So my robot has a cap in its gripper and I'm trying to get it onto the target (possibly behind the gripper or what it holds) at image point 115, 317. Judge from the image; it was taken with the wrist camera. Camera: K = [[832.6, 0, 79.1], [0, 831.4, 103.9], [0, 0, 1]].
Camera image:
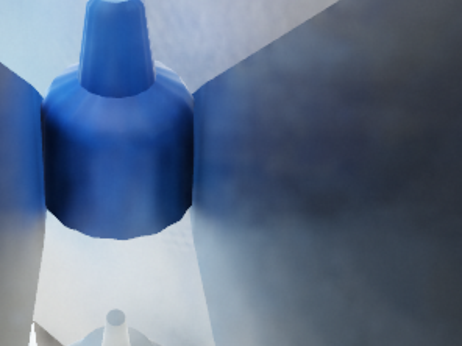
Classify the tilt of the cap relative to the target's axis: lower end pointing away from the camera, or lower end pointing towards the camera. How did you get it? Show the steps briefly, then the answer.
If it were straight, the cap would be seen about 40° from end-on
It's seen about 49° from end-on
Its tail end leans 49 - 40 = 9° away from the camera, so its lower end points towards the camera
Final answer: towards

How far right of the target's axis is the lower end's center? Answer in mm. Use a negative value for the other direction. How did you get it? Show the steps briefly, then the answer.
Lower end at [118, 185], target at [115, 317]
Gap along the axis ≈ 31.9 mm
Pushed straight on, it lands at [118, 316]
Its miss has a component of 2.6 px right
Scale that way ≈ 6.41 px/mm
Offset = 2.6 / 6.41 = 0.4 mm
Final answer: 0.4
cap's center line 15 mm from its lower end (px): [117, 89]
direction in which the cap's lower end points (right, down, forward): [0.04, 0.81, 0.58]
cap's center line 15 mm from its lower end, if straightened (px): [118, 102]
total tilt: 9°
